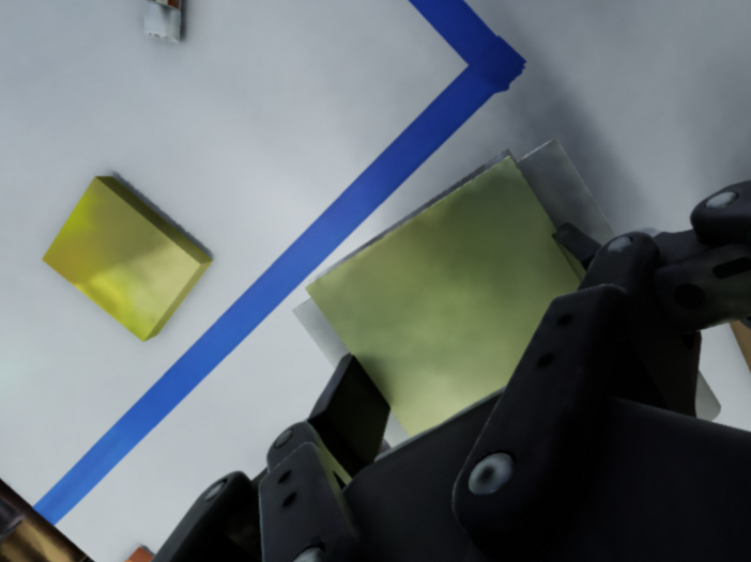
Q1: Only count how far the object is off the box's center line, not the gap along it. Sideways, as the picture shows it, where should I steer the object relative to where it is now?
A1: Further right
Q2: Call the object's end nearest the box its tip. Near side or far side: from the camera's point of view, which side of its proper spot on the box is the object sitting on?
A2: Near side
